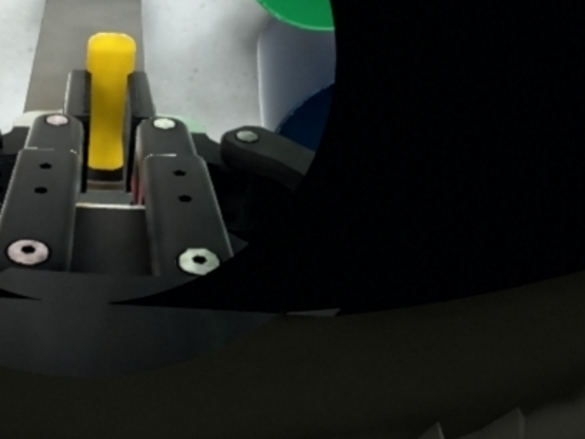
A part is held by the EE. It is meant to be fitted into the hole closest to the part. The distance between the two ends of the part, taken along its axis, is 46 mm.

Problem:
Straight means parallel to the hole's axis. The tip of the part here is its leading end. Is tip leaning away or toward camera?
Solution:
toward
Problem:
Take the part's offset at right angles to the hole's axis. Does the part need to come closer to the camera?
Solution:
No.
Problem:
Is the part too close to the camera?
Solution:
Yes.
